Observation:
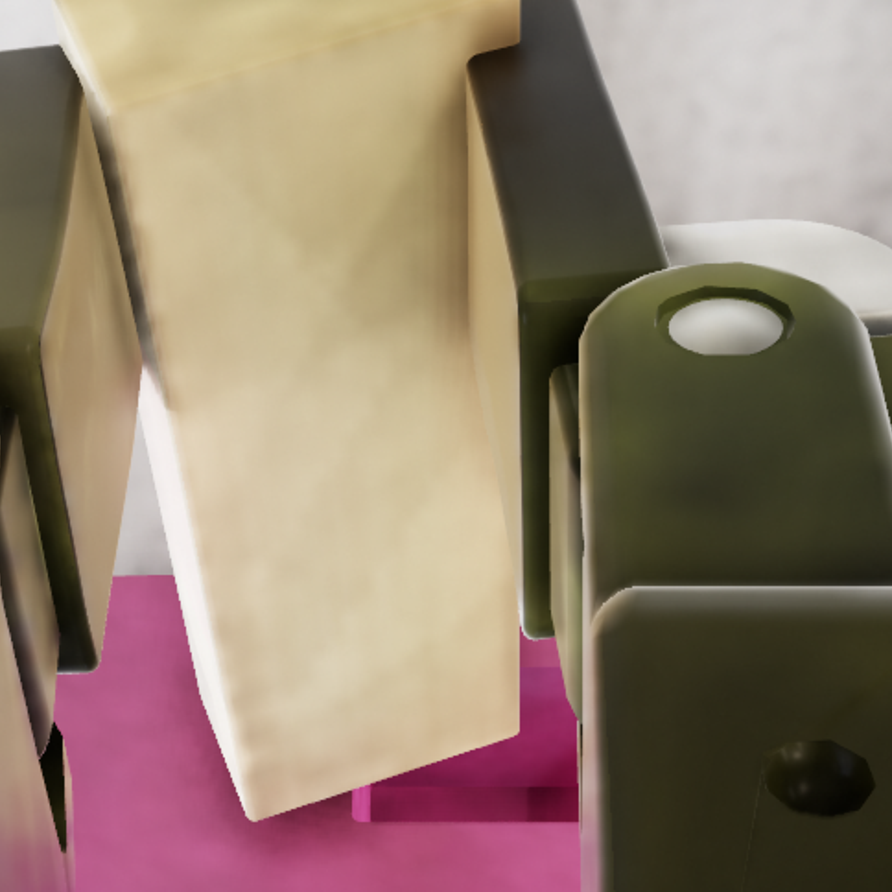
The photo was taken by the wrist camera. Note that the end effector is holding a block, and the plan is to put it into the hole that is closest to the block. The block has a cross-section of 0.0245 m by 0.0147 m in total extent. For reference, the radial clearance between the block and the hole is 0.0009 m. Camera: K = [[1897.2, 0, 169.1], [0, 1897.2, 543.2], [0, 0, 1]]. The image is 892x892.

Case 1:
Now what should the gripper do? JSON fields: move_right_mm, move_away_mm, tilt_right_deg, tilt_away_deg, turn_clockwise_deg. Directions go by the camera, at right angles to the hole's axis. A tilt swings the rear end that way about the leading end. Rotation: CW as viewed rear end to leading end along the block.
{"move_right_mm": 12.5, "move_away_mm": 0.7, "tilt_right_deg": 0, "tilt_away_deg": -1, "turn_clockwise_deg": 22}
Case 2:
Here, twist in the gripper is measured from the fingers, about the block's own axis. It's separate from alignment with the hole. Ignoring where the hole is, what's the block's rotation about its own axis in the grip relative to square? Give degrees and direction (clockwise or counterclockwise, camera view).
17° counterclockwise
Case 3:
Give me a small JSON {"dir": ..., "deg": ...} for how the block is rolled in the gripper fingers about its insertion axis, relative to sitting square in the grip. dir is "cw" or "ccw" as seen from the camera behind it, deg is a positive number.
{"dir": "ccw", "deg": 17}
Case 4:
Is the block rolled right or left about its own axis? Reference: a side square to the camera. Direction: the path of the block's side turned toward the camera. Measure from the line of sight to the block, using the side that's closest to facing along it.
Right
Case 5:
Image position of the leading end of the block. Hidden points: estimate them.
(357, 715)
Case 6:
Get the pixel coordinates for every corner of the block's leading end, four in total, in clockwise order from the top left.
(199, 694), (456, 611), (521, 736), (249, 826)
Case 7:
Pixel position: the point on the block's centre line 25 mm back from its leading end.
(336, 529)
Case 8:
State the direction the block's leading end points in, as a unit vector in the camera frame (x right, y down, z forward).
[0.14, 0.64, 0.75]
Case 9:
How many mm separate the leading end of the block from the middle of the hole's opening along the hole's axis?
7 mm
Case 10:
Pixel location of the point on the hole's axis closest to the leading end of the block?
(500, 699)
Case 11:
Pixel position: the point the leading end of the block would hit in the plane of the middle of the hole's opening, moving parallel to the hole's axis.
(362, 757)
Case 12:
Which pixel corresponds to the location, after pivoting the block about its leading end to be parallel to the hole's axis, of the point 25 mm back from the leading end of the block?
(334, 532)
